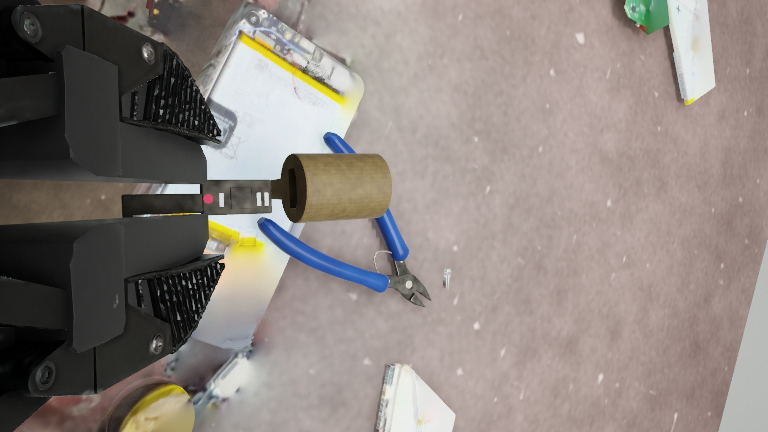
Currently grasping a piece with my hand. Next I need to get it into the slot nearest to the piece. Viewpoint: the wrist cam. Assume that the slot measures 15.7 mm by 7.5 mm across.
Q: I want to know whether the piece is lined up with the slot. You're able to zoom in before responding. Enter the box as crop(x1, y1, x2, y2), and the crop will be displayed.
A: crop(130, 60, 360, 290)
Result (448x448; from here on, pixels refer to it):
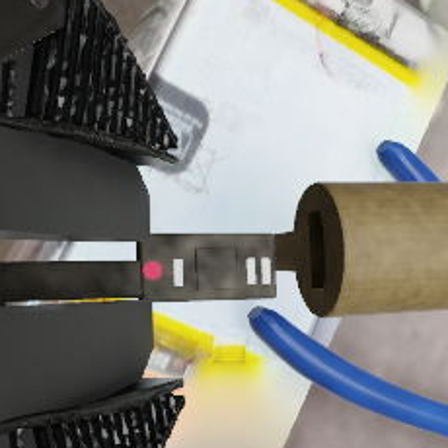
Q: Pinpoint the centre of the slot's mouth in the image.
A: (317, 250)
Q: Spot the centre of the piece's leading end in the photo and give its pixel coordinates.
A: (273, 266)
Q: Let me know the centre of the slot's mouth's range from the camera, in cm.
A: 21.9 cm
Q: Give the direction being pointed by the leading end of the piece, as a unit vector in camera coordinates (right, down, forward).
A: [0.86, -0.03, 0.52]
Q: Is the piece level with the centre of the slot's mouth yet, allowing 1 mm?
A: No
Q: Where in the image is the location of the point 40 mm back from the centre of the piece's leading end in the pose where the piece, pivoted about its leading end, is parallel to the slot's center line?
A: (58, 274)
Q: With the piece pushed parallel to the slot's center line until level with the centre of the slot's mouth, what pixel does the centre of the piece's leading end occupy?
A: (314, 264)
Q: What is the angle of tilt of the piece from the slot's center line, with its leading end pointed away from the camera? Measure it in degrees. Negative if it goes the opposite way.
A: -1
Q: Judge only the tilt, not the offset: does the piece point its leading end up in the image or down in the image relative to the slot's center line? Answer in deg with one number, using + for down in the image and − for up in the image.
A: 1
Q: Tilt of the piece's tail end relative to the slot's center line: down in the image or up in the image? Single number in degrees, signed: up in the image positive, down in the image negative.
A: 1
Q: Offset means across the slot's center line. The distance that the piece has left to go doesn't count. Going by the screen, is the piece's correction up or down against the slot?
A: The correction is up on the screen.
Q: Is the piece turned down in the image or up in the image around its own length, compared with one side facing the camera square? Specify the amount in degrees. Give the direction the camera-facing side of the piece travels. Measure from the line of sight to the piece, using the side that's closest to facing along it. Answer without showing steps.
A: Up, 2°
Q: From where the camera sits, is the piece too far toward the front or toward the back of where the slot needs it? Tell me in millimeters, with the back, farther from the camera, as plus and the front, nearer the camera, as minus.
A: +2 mm
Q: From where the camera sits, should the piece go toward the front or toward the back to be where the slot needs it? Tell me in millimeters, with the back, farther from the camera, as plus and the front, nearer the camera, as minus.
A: -2 mm
